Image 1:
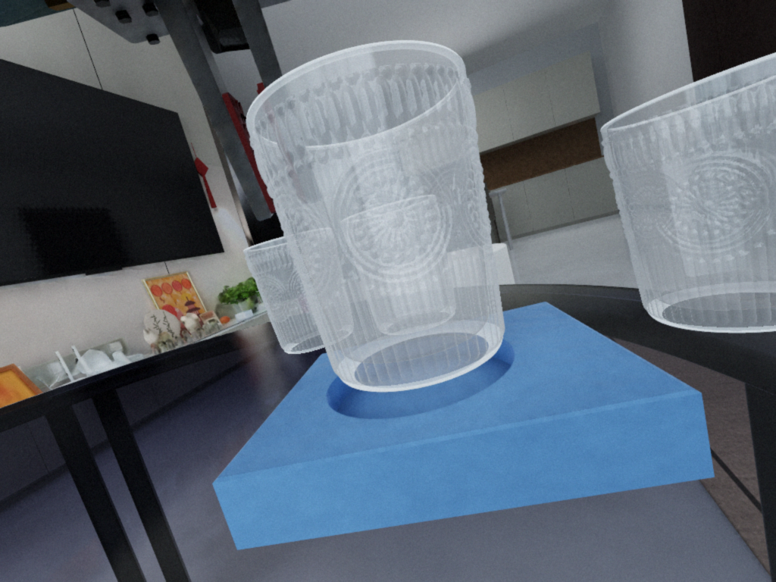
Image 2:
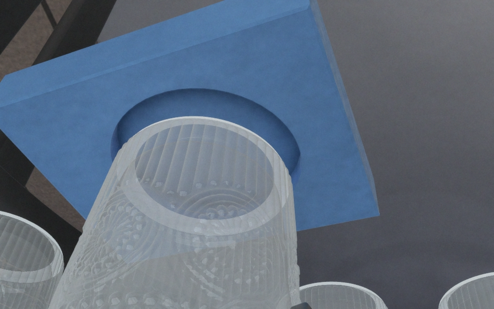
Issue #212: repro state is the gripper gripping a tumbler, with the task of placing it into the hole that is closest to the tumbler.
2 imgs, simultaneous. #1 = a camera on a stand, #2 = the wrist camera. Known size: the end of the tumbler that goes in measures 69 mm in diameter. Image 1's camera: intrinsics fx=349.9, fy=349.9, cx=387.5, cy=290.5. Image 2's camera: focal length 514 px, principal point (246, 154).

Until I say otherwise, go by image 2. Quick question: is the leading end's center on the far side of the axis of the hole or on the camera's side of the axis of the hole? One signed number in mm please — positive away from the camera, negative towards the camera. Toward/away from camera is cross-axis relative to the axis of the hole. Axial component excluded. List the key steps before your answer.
Image 2: leading end at (204, 176), hole at (206, 165)
Image 1: leading end at (419, 356), hole at (417, 366)
Let g be the gap along the axis, d the offset away from image 2's camera, and s the offset to the right in image 2
s ≈ 0.1 mm
In image 2 it looks 4.4 mm out along the axis: 0.72 g + 0.69 d = 4.4
In image 1 it looks 3.6 mm out along the axis: 0.93 g + 0.28 d + 0.22 s = 3.6
Solving: g = 2.8 mm, d = 3.4 mm
Answer: 3.4
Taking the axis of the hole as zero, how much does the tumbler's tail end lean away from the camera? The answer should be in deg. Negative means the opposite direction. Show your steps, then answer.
Leading end at (204, 176)
50 mm back along its center line: (184, 291)
If it were straight, that would be at (186, 290)
The difference has a component of 1.1 px away from the camera
At about 1.64 px/mm, that's 1.1 / 1.64 = 0.7 mm
Its tail end leans asin(0.7 / 50) = 1° that way, so its leading end points towards the camera
Answer: 1
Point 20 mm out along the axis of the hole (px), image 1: (404, 318)
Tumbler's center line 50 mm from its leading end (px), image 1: (389, 233)
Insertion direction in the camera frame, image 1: [0.26, 0.96, 0.14]
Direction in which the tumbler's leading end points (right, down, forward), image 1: [0.25, 0.96, 0.13]
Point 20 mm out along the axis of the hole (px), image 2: (199, 204)
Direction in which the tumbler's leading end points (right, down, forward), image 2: [0.07, -0.70, 0.71]
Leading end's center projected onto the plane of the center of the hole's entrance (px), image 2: (205, 171)
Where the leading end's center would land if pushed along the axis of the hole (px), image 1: (421, 362)
